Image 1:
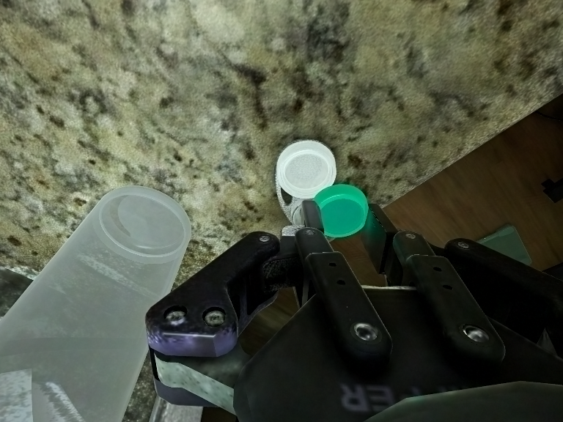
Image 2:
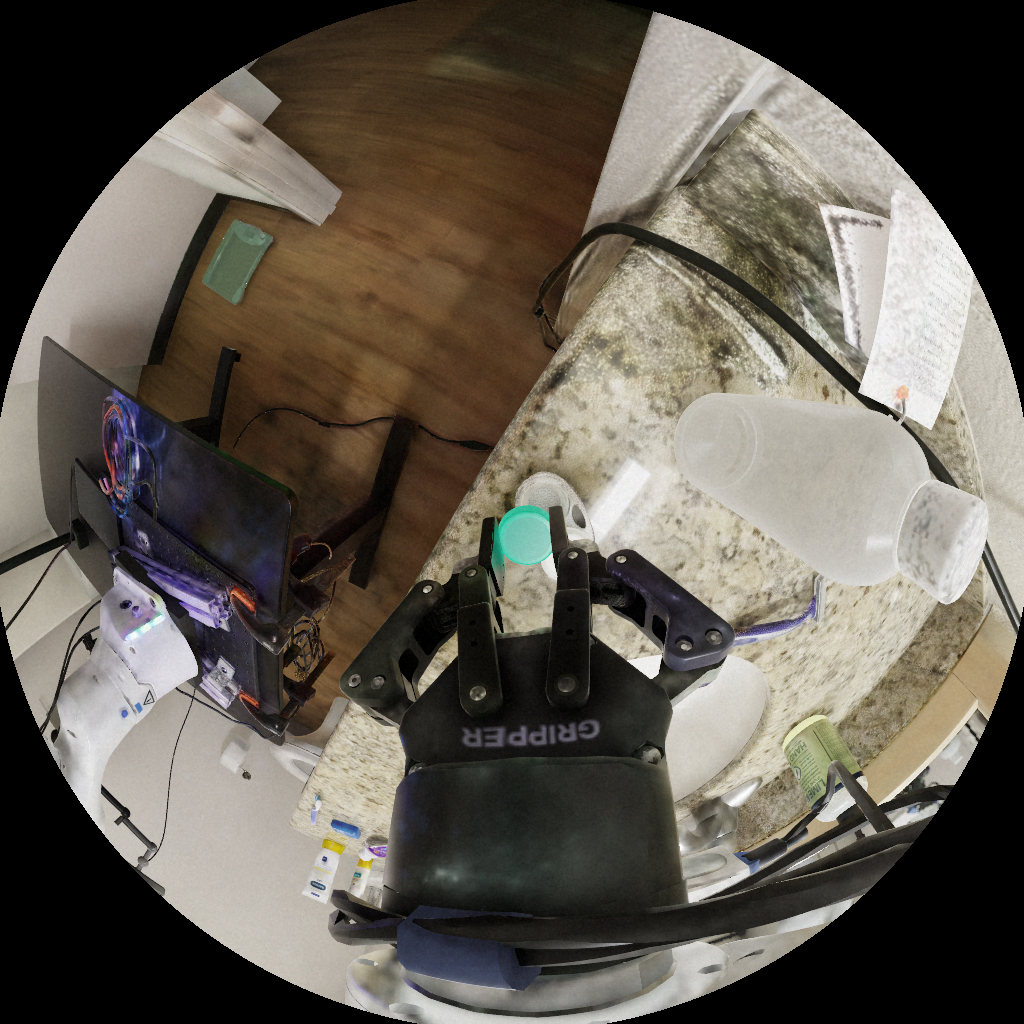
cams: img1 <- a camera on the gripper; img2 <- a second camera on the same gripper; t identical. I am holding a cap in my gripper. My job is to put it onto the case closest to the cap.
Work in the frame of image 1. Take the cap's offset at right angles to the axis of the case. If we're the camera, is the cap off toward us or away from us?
toward us
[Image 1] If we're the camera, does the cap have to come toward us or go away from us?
away from us
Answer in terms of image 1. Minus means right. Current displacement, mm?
-14 mm
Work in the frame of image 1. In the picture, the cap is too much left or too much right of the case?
Too much right
